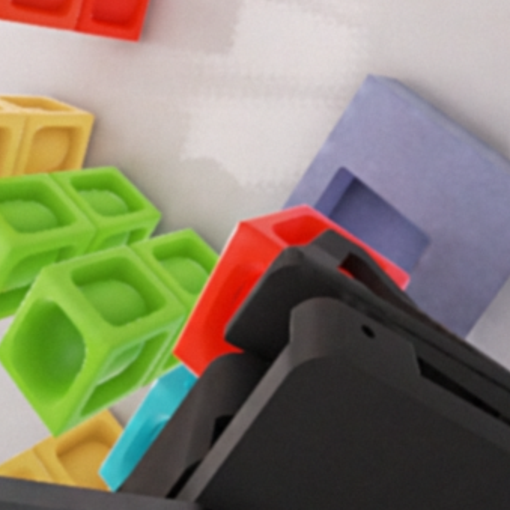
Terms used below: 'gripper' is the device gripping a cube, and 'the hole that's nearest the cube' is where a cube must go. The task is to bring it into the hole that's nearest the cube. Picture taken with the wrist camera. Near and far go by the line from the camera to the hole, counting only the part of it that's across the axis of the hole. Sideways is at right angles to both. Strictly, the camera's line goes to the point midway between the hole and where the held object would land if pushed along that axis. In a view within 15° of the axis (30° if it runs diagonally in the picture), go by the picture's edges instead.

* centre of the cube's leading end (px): [326, 294]
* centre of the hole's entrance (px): [353, 246]
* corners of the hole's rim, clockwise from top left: [341, 164], [432, 238], [367, 332], [283, 253]
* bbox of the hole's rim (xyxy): [283, 164, 432, 332]
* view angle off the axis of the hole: 26°
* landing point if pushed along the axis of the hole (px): [365, 269]
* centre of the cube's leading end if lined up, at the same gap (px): [314, 267]
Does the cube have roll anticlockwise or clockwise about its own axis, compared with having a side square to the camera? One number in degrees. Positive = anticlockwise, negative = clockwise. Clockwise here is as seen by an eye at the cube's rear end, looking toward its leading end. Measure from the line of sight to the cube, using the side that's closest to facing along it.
+27
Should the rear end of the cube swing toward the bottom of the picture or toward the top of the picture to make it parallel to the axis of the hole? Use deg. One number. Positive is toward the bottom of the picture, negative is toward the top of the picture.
0
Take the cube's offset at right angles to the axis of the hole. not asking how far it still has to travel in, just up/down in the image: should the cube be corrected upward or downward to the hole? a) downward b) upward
b
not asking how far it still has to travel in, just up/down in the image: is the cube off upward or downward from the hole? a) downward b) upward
a
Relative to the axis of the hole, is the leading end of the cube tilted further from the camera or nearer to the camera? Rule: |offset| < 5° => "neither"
neither
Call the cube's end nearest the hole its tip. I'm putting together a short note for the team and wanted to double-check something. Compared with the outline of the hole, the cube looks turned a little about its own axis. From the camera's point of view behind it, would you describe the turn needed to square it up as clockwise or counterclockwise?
Clockwise
